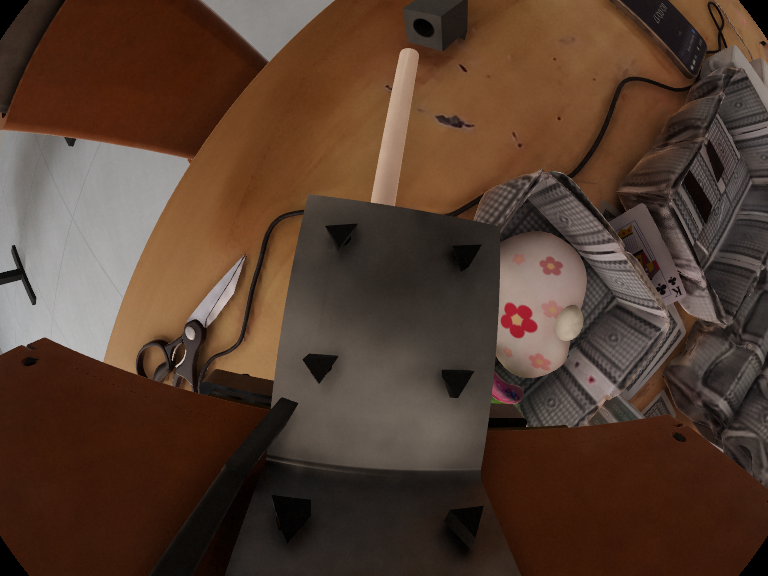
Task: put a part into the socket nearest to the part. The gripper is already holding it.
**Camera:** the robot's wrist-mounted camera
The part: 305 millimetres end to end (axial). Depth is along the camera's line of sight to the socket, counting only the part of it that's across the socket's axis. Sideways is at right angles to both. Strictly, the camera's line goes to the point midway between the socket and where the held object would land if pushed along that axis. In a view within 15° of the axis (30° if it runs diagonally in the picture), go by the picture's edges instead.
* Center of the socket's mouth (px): (423, 28)
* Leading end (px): (409, 54)
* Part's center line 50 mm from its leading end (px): (400, 121)
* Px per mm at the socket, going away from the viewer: 1.1
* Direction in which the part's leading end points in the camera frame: [0.13, -0.99, 0.07]
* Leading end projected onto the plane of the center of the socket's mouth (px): (434, 32)
